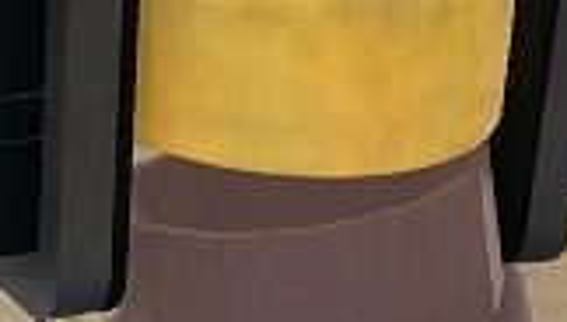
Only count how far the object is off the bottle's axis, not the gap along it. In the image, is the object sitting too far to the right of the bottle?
No
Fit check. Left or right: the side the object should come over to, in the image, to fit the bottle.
Right
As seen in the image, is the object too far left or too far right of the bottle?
Too far left
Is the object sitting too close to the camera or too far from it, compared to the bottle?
Too far
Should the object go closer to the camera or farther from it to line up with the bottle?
Closer
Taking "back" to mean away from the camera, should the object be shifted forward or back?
forward
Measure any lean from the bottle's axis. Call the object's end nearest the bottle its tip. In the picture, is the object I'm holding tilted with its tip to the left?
Yes
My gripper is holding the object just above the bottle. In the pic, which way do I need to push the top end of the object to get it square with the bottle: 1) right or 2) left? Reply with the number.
2
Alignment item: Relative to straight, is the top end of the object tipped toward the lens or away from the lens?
The top end is tipped 6.6° toward the lens.
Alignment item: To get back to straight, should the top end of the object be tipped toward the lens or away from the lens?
The top end should be tipped 6.6° away from the lens.
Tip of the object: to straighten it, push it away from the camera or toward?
Toward
